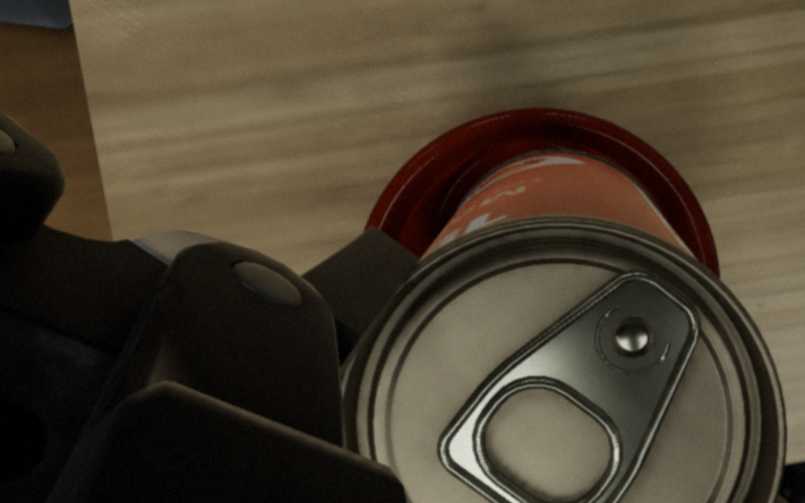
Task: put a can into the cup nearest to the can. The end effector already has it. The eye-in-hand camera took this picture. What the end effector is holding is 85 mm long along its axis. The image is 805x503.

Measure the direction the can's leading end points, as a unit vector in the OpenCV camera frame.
[0.00, -0.09, 1.00]

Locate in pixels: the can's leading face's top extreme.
(557, 148)

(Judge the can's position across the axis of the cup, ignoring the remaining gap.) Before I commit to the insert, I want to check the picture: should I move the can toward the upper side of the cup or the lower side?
Move it toward the lower side in the picture.

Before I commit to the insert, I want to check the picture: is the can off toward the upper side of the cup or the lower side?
It's off toward the upper side in the picture.

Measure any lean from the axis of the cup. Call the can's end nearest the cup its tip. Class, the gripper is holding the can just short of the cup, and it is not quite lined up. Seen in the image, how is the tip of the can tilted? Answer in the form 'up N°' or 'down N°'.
up 3°

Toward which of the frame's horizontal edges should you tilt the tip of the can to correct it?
Toward the bottom edge

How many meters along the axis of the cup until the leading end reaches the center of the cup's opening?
Unclear when looking along the axis: probably 0.0000 to 0.0160 m. A look from the side would help.

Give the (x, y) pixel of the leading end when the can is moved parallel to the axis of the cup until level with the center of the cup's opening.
(556, 254)

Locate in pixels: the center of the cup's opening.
(538, 293)

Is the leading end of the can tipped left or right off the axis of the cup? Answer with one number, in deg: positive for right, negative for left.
+2

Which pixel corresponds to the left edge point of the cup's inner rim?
(369, 294)

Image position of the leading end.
(557, 261)
